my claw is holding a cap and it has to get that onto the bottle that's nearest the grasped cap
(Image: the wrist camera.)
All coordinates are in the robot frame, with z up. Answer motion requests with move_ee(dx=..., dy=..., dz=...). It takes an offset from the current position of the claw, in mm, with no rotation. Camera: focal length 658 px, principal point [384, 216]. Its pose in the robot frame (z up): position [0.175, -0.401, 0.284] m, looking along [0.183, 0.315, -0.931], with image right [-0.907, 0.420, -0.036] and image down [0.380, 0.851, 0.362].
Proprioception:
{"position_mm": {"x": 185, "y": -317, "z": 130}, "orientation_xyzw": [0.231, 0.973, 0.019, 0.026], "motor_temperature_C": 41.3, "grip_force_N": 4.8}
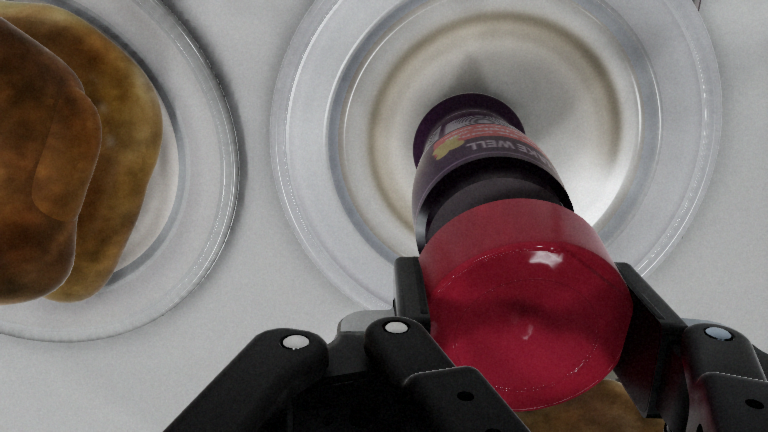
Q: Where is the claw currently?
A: {"x": 185, "y": -317, "z": 130}
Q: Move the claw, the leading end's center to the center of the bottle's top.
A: move_ee(dx=0, dy=0, dz=-21)
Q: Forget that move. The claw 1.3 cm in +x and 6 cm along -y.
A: move_ee(dx=13, dy=-60, dz=0)
